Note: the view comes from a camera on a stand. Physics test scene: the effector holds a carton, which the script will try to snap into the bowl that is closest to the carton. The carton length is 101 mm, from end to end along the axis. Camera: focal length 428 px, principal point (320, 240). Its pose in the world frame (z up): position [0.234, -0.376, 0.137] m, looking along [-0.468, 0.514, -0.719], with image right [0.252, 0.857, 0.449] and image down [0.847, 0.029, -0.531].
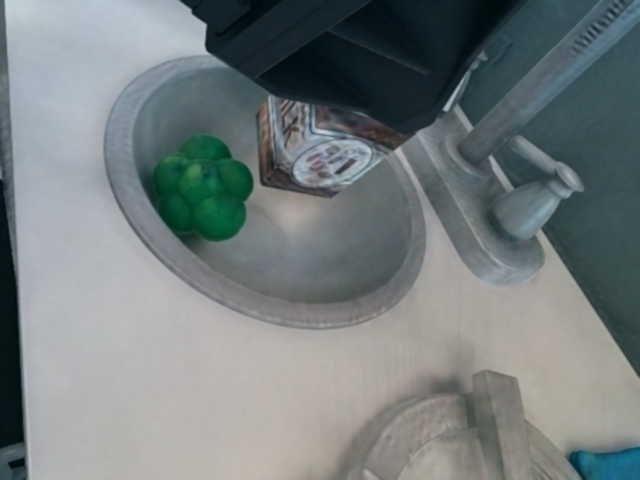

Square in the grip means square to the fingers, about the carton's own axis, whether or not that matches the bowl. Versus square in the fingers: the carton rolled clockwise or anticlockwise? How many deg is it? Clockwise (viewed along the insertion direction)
Anticlockwise, 3 degrees

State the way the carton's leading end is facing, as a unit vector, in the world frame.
[-0.20, -0.05, -0.98]

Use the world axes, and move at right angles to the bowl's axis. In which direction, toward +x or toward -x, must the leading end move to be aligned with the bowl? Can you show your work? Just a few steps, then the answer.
Move to the right ≈ 1.6 mm, along [0.58, 0.81, 0.00]
Move further from the camera ≈ -0.9 mm, along [-0.81, 0.58, 0.00]
x: 1.6 × 0.58 + -0.9 × -0.81 = 1.7 mm
Answer: +x

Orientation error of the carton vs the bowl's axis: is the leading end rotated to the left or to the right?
Left

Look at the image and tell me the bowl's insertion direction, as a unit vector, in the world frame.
[0.00, 0.00, -1.00]

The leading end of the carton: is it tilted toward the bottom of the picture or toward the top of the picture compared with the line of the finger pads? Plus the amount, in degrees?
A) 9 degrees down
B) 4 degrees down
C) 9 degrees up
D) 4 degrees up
B

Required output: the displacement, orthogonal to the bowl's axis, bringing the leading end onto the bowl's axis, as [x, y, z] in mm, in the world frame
[1.6, 0.8, 0.0]

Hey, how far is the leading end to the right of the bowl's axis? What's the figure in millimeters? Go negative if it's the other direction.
-1.6

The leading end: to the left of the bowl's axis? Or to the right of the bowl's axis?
Left

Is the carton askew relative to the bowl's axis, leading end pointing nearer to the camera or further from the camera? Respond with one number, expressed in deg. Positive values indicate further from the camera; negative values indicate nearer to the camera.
8

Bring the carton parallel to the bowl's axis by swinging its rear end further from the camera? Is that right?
Yes

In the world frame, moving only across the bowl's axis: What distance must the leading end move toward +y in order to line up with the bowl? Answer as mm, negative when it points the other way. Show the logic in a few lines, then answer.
Move to the right ≈ 1.6 mm, along [0.58, 0.81, 0.00]
Move further from the camera ≈ -0.9 mm, along [-0.81, 0.58, 0.00]
y: 1.6 × 0.81 + -0.9 × 0.58 = 0.8 mm
Answer: 0.8

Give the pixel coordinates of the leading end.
(294, 156)

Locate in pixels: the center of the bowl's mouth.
(291, 168)

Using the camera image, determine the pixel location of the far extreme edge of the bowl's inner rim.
(331, 102)

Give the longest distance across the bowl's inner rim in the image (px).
304 px

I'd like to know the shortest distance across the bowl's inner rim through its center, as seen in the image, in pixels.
202 px

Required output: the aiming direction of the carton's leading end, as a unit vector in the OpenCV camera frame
[-0.53, 0.34, 0.77]

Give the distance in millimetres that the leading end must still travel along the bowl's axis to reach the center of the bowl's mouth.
6.7 mm

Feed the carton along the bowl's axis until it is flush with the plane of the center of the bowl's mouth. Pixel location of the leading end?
(289, 165)

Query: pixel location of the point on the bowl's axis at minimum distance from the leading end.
(296, 159)

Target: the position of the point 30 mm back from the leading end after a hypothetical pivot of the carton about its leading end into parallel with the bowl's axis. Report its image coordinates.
(324, 107)
